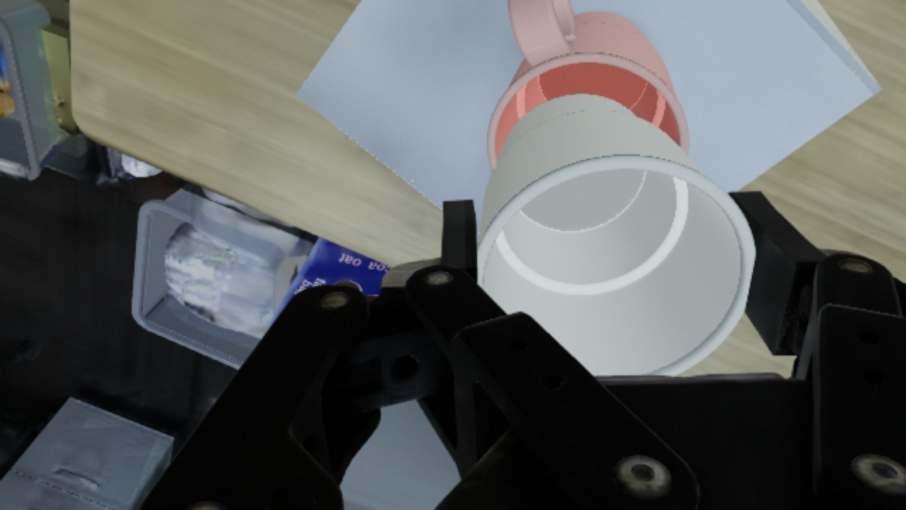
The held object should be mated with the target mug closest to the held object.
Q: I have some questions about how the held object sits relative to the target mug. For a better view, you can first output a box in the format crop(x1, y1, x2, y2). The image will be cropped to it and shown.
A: crop(370, 0, 840, 470)
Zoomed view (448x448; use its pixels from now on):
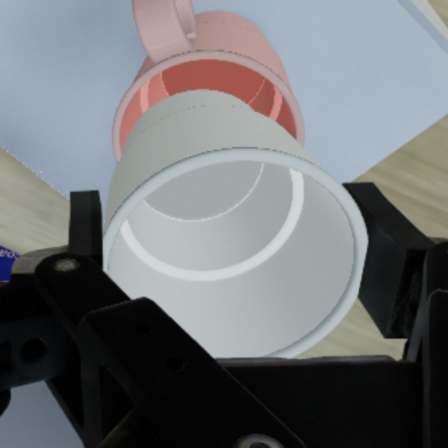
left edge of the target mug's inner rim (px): (118, 136)
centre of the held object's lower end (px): (195, 159)
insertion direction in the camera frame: [0.20, -0.59, 0.78]
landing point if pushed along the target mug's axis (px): (196, 145)
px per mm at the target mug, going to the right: 3.1
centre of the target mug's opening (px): (204, 144)
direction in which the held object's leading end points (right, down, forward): [0.03, -0.52, 0.86]
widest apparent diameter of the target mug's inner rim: 176 px
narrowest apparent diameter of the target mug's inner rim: 155 px
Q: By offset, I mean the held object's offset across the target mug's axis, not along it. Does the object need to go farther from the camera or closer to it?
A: Closer to the camera, by 0.8 mm.
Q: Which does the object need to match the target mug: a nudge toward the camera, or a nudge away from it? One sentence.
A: It needs a nudge toward the camera.
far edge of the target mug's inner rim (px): (196, 215)
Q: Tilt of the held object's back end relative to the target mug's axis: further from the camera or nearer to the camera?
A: nearer
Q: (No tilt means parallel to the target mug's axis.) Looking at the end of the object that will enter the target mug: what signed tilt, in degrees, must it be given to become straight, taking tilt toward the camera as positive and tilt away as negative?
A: 6°
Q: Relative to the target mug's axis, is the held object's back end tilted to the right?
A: yes
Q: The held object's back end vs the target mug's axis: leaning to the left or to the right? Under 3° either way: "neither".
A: right
